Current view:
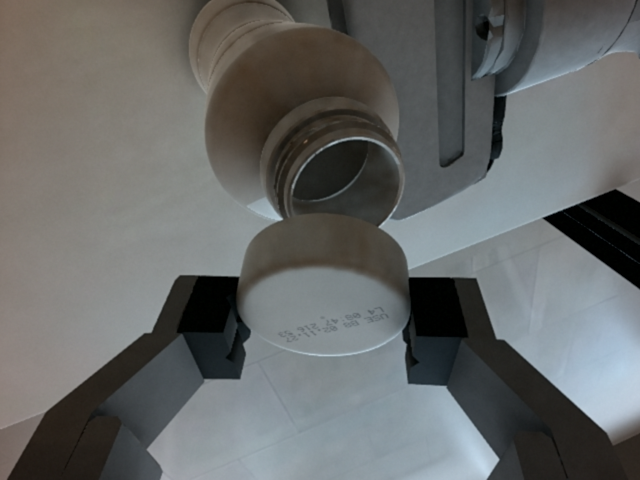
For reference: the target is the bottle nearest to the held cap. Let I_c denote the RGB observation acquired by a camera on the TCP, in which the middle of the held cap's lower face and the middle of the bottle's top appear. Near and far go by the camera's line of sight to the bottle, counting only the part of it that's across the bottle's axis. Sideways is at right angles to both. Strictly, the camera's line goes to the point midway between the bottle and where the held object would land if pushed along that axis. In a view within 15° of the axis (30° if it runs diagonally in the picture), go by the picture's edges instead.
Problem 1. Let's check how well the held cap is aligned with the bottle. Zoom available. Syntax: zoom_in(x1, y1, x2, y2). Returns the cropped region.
zoom_in(150, 60, 490, 400)
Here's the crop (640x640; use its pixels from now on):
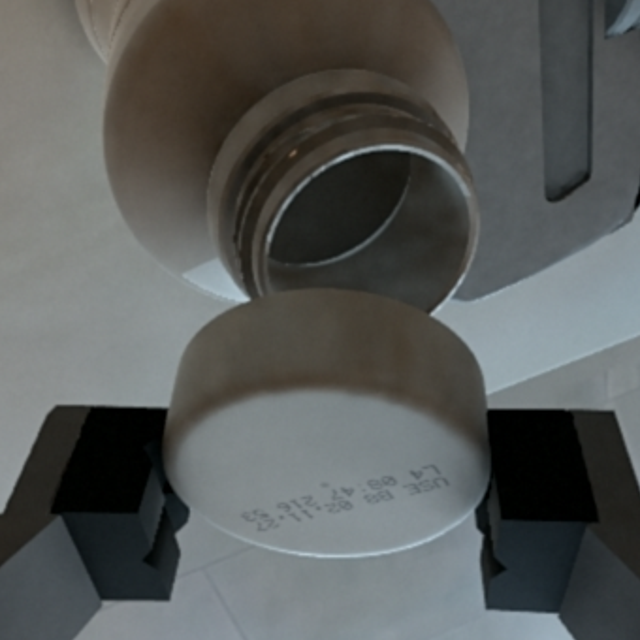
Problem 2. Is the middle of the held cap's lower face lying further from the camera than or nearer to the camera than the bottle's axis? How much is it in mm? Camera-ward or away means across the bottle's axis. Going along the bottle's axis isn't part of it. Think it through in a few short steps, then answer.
Leading end at [329, 396], bottle at [372, 253]
Gap along the axis ≈ 16.1 mm
Pushed straight on, it lands at [295, 326]
Its miss has a component of 23.2 px further from the camera
Scale that way ≈ 5.67 px/mm
Offset = 23.2 / 5.67 = 4.1 mm
Answer: 4.1 mm further
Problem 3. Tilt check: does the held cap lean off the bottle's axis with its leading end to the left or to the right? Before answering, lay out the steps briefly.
Leading end at [329, 396]
10 mm back along its center line: [325, 463]
If it were straight, that would be at [355, 450]
The difference has a component of 32.9 px to the left
At about 8.5 px/mm, that's 32.9 / 8.5 = 3.9 mm
Its tail end leans asin(3.9 / 10) = 23° that way, so its leading end points to the right
Answer: right
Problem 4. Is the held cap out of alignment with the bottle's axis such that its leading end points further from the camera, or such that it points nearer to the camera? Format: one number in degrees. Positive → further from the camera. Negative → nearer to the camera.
-1
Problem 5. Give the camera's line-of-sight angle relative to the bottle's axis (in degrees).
36
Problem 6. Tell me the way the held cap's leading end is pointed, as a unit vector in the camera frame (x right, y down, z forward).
[0.06, -0.73, 0.68]
